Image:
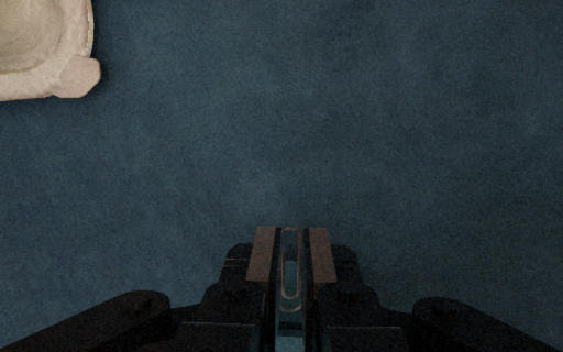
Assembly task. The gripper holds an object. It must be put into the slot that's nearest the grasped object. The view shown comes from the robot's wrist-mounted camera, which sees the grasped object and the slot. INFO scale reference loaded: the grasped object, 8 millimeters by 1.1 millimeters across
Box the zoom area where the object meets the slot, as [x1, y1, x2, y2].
[230, 202, 380, 352]
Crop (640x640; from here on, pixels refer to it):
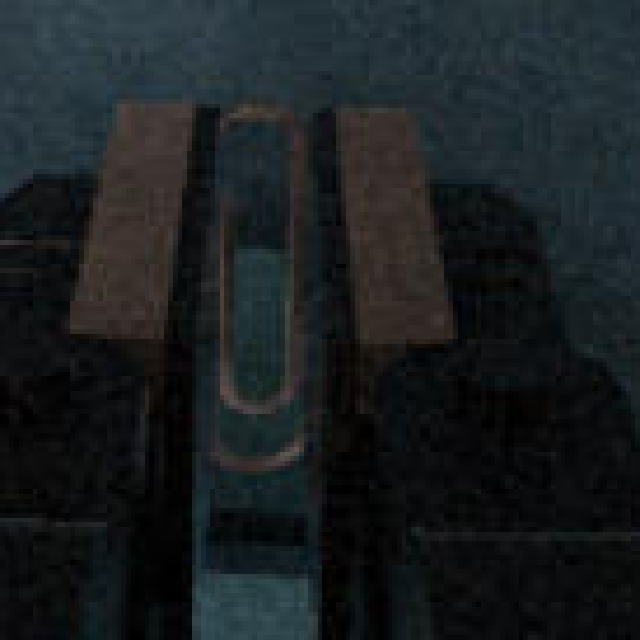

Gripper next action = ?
Tilt the object's back end 5° to the left, pivoting on its leading end. Turn it 23° clockwise, as seen from its back end. Then push it straight in.

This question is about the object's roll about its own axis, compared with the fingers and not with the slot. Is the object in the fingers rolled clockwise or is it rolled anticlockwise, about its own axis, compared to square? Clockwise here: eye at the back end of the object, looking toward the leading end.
Anticlockwise
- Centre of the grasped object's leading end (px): (258, 471)
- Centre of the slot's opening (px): (261, 527)
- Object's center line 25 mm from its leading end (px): (262, 146)
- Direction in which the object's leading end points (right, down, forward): [0.00, 0.93, 0.36]
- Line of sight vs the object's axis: 55°
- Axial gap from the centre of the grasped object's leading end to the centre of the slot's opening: 4.5 mm
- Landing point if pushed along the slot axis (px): (263, 527)
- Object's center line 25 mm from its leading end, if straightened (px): (228, 143)
